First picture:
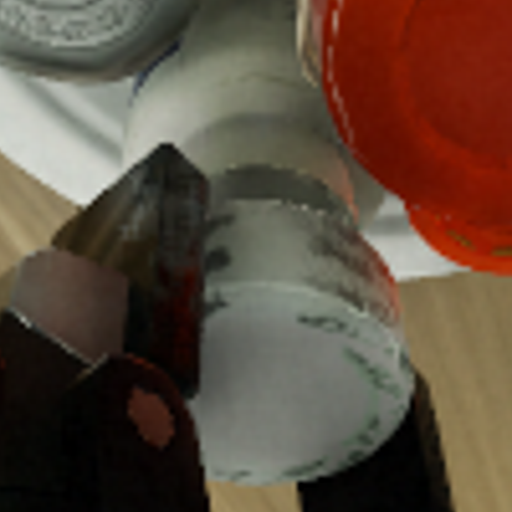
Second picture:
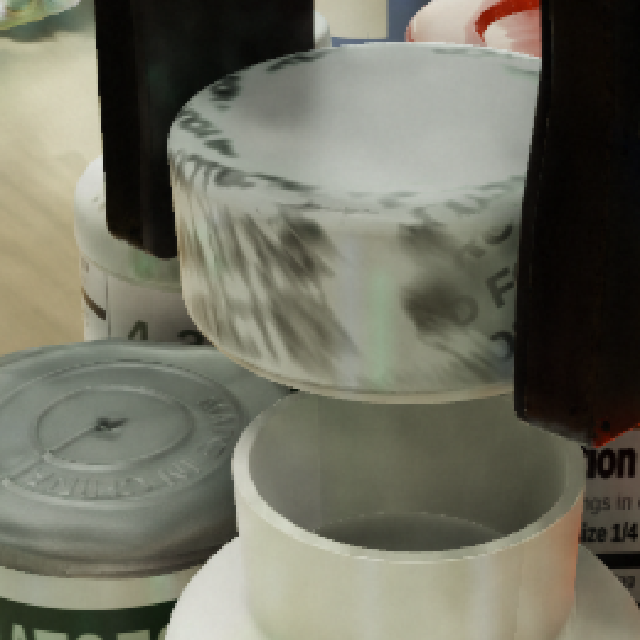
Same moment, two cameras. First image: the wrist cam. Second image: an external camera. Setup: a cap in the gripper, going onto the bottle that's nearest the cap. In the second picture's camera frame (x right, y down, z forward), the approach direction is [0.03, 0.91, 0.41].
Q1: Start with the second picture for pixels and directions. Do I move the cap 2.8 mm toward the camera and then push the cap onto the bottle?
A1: Yes. It's already straight, so go ahead.
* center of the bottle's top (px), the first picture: (258, 250)
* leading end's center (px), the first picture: (259, 303)
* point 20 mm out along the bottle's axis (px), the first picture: (259, 346)
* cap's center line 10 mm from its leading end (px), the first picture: (258, 357)
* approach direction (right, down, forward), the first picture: [-0.02, -0.72, 0.69]
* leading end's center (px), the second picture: (404, 297)
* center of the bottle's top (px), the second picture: (408, 457)
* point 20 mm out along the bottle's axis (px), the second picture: (409, 253)
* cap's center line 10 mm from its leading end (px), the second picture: (404, 193)
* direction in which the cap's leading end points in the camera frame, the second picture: [0.04, 0.90, 0.43]
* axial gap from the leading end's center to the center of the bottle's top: 14.4 mm
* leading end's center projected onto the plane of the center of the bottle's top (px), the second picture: (404, 440)
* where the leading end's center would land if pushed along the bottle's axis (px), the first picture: (258, 236)

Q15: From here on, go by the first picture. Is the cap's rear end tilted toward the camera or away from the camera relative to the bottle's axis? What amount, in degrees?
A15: 1 degree away

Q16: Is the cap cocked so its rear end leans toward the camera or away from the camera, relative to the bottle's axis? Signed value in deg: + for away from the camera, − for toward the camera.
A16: 1

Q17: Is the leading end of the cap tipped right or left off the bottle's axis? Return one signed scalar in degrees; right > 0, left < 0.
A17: 1
